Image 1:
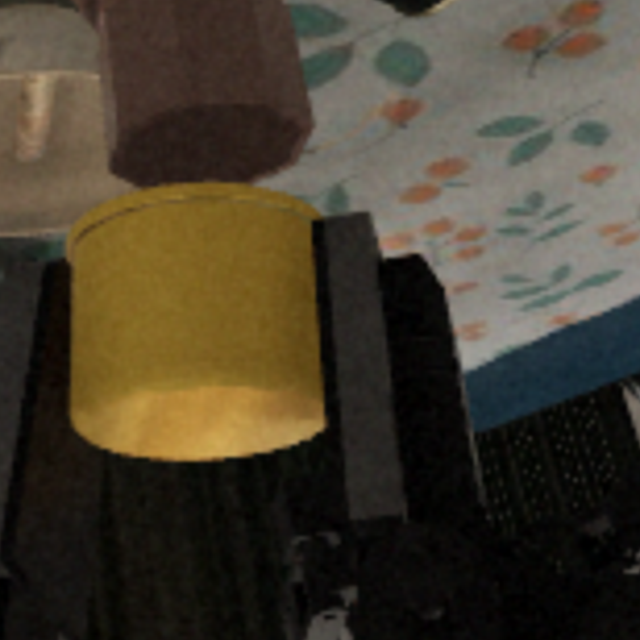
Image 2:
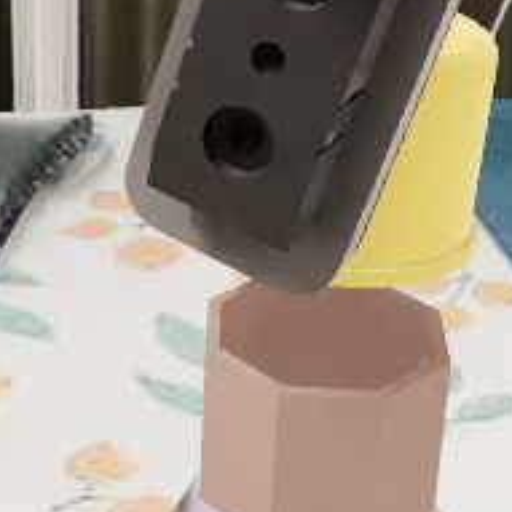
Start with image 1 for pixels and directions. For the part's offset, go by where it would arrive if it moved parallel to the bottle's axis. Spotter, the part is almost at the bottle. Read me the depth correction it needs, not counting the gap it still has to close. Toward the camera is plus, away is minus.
+3.3 mm

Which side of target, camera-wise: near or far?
Far.

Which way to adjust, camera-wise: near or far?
Near.

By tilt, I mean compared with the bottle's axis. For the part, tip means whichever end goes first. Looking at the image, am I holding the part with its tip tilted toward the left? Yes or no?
No

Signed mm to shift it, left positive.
-3.4 mm

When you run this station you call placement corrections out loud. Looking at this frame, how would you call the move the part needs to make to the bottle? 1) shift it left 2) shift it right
2
